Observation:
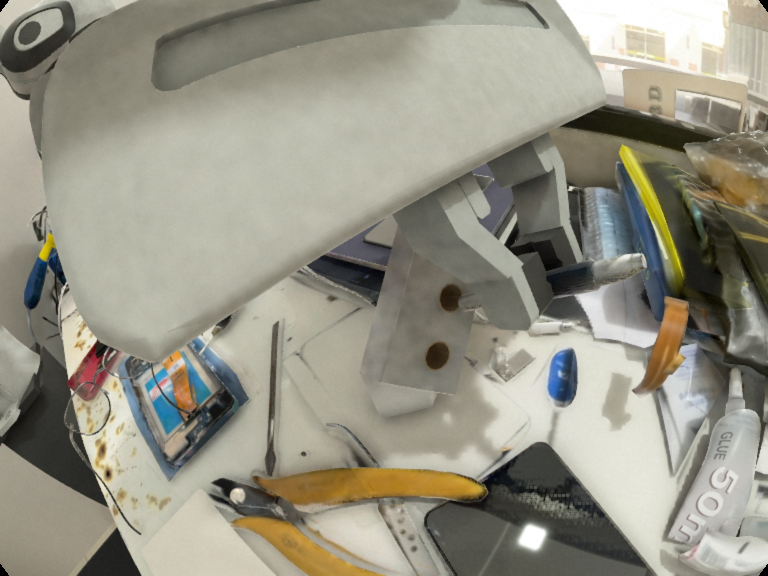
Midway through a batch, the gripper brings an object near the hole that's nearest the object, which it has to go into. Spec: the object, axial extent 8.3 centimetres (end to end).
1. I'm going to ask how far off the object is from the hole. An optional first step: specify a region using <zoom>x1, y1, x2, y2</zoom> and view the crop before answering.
<zoom>410, 250, 510, 350</zoom>
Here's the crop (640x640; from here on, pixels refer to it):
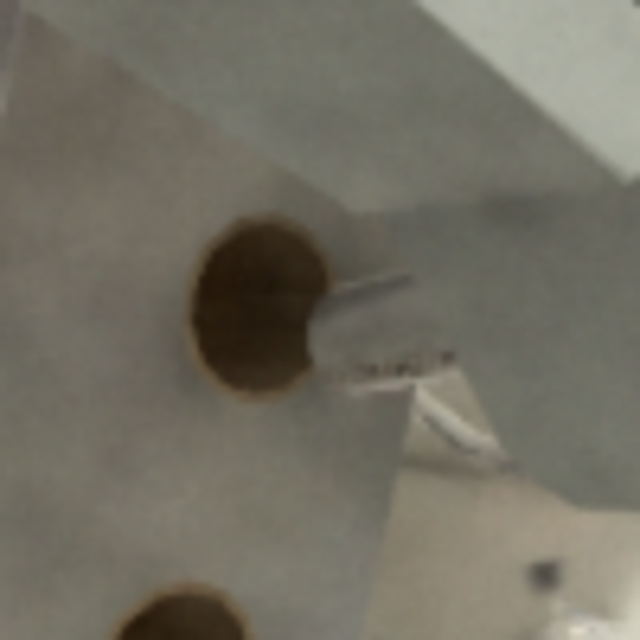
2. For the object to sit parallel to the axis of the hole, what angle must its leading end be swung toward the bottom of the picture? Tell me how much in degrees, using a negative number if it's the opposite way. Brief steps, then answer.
Leading end at (344, 341)
10 mm back along its center line: (433, 322)
If it were straight, that would be at (443, 339)
The difference has a component of 18.0 px toward the top of the picture
At about 15.58 px/mm, that's 18.0 / 15.58 = 1.2 mm
Its back end leans asin(1.2 / 10) = 7° that way, so its leading end points toward the bottom of the picture
Final answer: -7
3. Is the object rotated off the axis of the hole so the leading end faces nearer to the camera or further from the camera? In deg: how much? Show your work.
If it were straight, the object would be seen about 40° from end-on
It's seen about 36° from end-on
Its back end leans 40 - 36 = 4° nearer to the camera, so its leading end points further from the camera
Final answer: 4° further
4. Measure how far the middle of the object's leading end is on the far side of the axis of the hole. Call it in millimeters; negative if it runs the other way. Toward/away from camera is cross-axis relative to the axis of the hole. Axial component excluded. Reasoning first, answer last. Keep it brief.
Leading end at (344, 341), hole at (263, 309)
Gap along the axis ≈ 9.3 mm
Pushed straight in, it lands at (262, 341)
Its miss has a component of 1.5 px nearer to the camera
Scale that way ≈ 10.96 px/mm
Offset = 1.5 / 10.96 = 0.1 mm
Final answer: -0.1
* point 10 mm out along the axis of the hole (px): (352, 306)
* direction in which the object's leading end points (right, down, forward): [-0.36, 0.16, 0.92]
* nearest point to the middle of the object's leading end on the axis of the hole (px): (345, 306)
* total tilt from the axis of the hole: 8°
